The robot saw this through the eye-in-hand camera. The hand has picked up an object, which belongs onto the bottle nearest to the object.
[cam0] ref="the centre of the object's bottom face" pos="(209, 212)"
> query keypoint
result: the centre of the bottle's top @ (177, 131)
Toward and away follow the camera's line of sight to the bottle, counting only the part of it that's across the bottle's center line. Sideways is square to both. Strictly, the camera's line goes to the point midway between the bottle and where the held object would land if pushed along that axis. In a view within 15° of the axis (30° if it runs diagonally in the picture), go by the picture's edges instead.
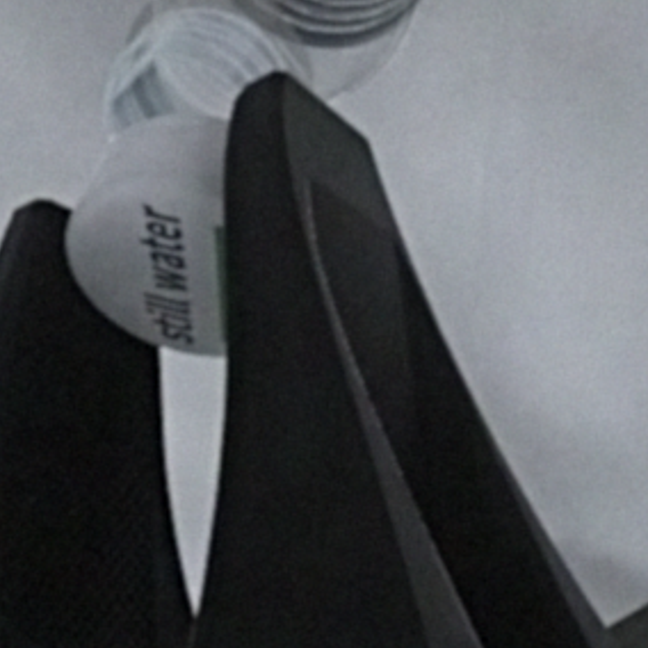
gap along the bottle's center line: 14 mm
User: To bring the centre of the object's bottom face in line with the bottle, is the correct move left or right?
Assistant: left
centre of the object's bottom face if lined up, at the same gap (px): (139, 184)
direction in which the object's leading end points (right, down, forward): [0.27, -0.63, 0.73]
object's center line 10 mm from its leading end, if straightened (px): (182, 260)
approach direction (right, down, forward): [0.35, -0.53, 0.78]
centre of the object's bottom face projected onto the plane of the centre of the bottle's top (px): (241, 156)
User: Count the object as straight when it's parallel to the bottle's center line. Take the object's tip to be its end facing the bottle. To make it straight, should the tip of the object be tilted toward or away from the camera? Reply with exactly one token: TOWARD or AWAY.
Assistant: AWAY
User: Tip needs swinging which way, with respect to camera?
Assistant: Away from the camera.
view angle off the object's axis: 45.5 deg
